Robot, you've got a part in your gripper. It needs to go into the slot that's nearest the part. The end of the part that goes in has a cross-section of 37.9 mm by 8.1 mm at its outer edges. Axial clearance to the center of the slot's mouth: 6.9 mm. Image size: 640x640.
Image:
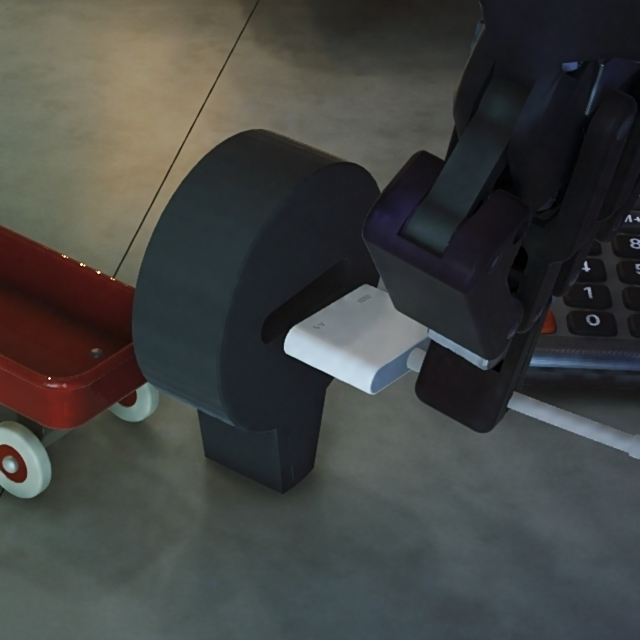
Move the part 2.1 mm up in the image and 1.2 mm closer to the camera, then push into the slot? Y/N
No. Twist the part 7° counterclockwise, as seen from its tail end. Then make that move, and guide it straight in.
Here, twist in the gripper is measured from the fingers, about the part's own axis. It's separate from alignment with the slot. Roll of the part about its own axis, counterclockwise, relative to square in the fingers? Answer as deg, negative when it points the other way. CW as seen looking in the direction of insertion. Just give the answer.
-8
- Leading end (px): (327, 317)
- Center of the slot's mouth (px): (306, 300)
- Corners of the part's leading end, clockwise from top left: (286, 329), (370, 279), (366, 306), (282, 357)
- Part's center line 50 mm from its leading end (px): (494, 396)
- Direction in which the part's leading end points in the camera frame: [-0.81, -0.38, 0.45]
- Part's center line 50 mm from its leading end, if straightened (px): (496, 390)
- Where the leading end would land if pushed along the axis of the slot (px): (305, 308)
